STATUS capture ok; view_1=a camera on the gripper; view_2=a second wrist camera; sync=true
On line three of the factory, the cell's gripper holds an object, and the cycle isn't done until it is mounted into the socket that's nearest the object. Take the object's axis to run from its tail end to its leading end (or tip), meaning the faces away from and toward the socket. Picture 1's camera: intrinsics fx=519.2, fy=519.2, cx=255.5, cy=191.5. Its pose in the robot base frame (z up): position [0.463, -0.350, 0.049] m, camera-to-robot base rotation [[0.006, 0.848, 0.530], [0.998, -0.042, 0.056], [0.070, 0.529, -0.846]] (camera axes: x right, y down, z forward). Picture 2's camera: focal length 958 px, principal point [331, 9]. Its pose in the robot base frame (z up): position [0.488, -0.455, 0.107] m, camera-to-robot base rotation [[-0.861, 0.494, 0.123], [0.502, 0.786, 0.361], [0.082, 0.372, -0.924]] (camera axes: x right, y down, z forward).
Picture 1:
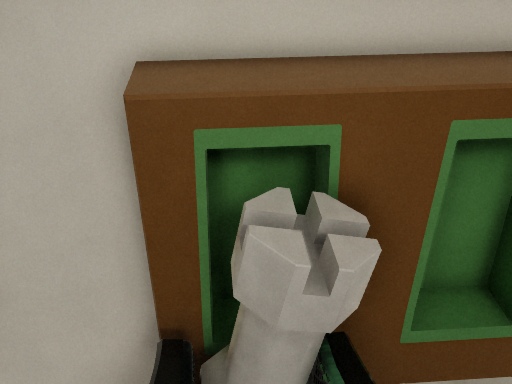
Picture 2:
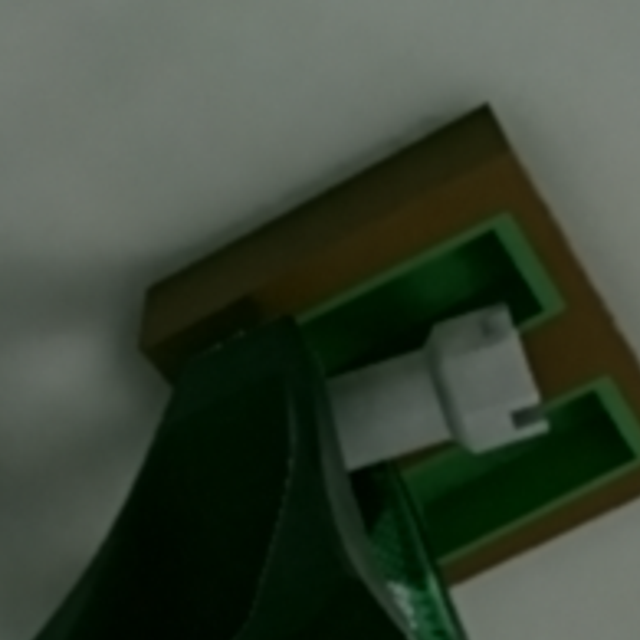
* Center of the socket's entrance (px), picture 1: [267, 255]
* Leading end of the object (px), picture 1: [271, 286]
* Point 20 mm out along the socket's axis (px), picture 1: [278, 335]
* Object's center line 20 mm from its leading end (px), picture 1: [285, 373]
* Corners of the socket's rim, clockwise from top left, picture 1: [198, 149], [336, 144], [320, 336], [212, 342]
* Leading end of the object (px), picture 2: [385, 357]
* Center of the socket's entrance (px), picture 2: [404, 330]
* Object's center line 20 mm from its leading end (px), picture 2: [403, 450]
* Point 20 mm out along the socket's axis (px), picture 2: [424, 416]
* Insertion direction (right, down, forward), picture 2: [-0.08, -0.37, 0.92]
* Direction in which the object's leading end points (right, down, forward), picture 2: [-0.09, -0.39, 0.92]
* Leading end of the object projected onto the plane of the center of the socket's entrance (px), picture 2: [382, 343]
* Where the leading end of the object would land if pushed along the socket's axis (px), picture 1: [269, 274]
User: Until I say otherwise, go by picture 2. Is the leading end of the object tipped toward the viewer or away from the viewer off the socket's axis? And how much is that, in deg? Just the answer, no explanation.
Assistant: Toward, 1 degree
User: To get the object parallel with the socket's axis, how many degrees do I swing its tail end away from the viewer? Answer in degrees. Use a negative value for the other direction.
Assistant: -1
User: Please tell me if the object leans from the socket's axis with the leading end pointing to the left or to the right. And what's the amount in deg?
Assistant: 0 degrees
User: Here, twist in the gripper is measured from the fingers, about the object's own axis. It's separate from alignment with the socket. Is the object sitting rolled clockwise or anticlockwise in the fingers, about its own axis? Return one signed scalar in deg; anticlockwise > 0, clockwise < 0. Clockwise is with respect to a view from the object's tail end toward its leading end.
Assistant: -10
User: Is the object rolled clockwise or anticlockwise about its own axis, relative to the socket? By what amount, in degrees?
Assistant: Clockwise, 12 degrees
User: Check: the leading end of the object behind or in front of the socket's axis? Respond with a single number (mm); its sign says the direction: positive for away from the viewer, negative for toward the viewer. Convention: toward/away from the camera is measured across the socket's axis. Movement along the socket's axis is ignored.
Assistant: 2
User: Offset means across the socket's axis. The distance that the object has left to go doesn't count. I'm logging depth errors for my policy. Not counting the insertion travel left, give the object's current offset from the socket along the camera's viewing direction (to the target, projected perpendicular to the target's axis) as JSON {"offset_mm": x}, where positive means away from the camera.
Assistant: {"offset_mm": 2}
